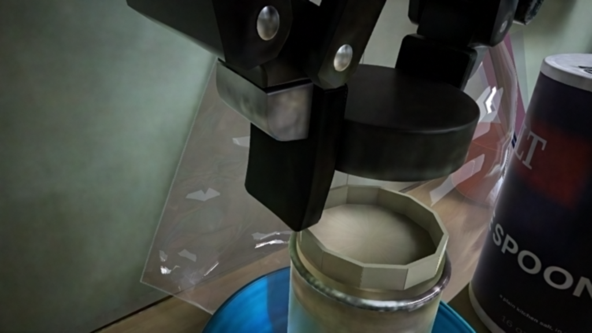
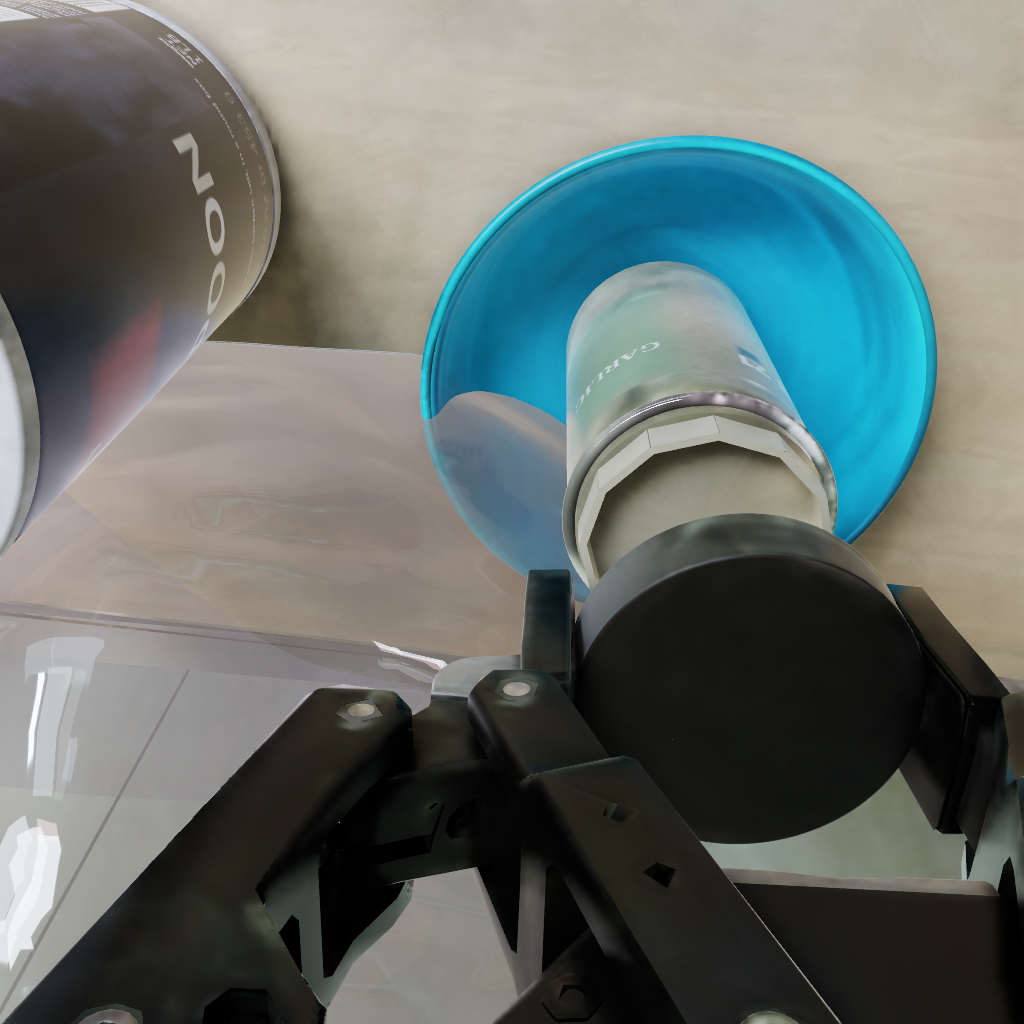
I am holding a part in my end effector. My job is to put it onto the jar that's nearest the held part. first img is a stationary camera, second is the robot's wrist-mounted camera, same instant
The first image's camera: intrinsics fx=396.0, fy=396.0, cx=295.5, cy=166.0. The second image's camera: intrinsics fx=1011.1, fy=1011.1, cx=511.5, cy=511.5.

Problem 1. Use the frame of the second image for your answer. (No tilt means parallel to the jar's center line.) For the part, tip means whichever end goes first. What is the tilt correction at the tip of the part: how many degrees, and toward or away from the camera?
3.8° toward the camera
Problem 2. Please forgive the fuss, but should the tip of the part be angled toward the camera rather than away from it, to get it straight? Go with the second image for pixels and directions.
Yes
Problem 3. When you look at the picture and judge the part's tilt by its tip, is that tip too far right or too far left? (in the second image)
The tip is too far left.
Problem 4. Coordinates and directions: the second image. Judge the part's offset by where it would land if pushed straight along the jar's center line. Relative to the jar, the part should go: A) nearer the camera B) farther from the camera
A
